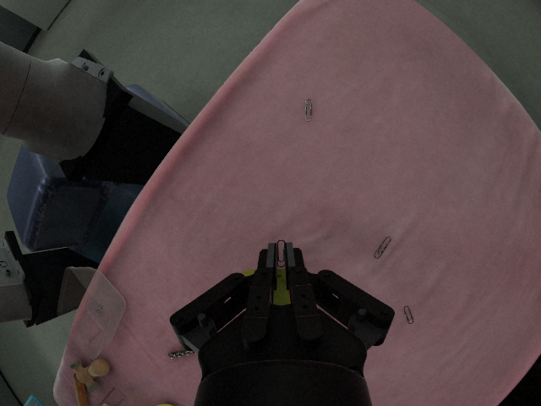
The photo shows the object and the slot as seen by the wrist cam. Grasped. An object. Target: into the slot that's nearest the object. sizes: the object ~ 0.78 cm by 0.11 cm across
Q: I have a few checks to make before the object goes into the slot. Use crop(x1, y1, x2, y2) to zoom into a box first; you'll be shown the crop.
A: crop(220, 190, 320, 290)
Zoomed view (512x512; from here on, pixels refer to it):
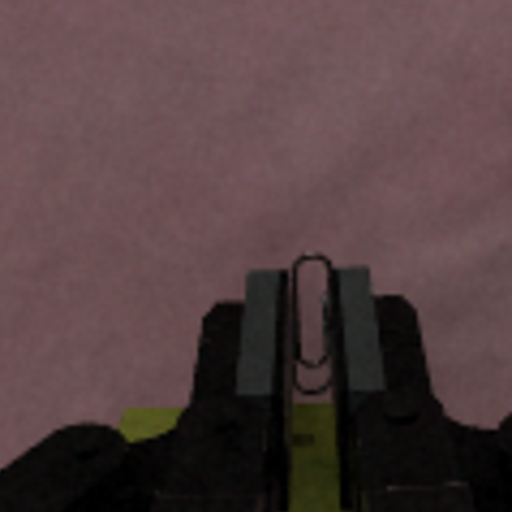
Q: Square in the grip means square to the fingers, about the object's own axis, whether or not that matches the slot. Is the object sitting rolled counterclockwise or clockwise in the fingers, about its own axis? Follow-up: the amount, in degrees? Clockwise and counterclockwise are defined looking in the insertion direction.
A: Hard to tell from this view: somewhere between 1° counterclockwise and 36° counterclockwise. A closer look or another angle would help.
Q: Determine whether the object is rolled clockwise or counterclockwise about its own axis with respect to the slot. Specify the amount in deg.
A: Hard to tell from this view: probably between 4° clockwise and 31° counterclockwise. A closer look or another angle would help.
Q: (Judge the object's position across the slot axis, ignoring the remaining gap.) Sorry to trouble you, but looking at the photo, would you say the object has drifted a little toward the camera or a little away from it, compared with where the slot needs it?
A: away
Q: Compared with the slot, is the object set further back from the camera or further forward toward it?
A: Further back
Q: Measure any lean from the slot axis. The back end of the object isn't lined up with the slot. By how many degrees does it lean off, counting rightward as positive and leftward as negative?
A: +5°
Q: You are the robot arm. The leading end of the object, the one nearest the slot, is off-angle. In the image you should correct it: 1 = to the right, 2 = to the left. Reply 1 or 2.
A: 1
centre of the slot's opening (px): (287, 440)
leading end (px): (314, 394)
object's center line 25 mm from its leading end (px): (309, 271)
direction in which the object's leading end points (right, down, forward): [0.05, 0.93, 0.36]
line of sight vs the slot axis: 51°
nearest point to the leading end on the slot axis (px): (285, 430)
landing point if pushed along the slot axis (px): (315, 404)
